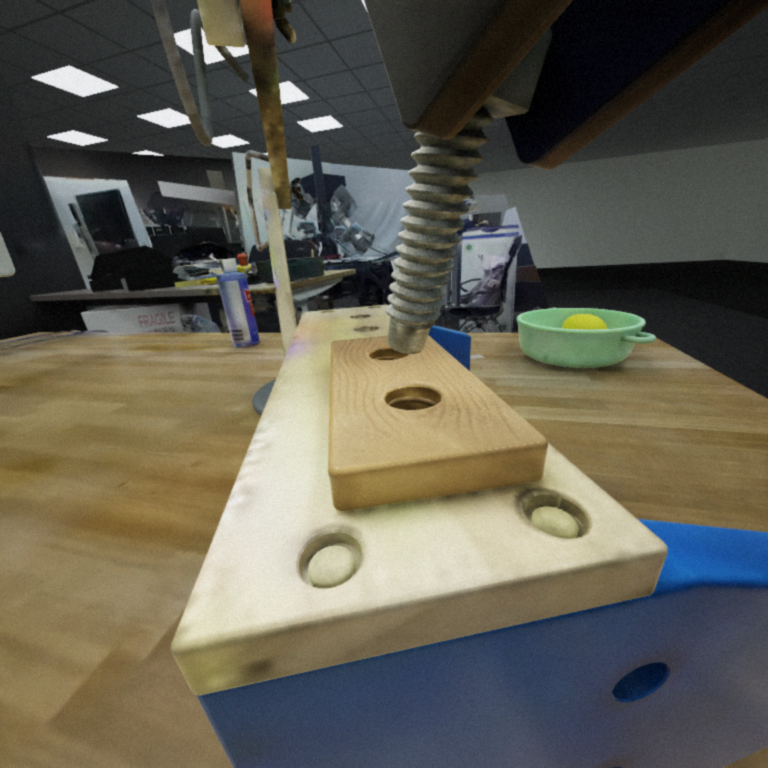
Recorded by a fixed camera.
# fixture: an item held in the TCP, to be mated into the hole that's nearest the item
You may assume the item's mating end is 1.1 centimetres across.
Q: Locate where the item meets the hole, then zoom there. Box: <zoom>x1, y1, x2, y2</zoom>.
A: <zoom>180, 80, 540, 440</zoom>
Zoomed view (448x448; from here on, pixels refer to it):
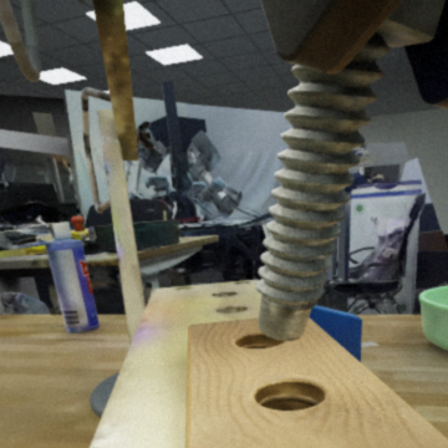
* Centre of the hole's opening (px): (289, 394)
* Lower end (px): (280, 330)
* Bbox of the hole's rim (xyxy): [254, 380, 324, 410]
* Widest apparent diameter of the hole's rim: 70 px
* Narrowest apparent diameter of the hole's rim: 29 px
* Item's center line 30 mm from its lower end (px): (322, 140)
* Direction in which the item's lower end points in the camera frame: [-0.15, 0.80, 0.58]
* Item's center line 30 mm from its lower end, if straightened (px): (272, 139)
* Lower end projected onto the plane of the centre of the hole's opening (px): (283, 397)
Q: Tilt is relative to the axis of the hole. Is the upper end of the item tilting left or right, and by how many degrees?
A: Right, 13 degrees
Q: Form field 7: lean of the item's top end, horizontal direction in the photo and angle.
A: Right, 13°
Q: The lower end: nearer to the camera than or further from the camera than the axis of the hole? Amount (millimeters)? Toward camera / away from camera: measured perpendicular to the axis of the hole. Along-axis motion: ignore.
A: Nearer, 1.3 mm
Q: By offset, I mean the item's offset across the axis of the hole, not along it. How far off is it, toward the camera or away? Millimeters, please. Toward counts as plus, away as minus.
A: +1.3 mm
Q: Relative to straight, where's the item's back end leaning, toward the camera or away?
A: It's leaning toward the camera.
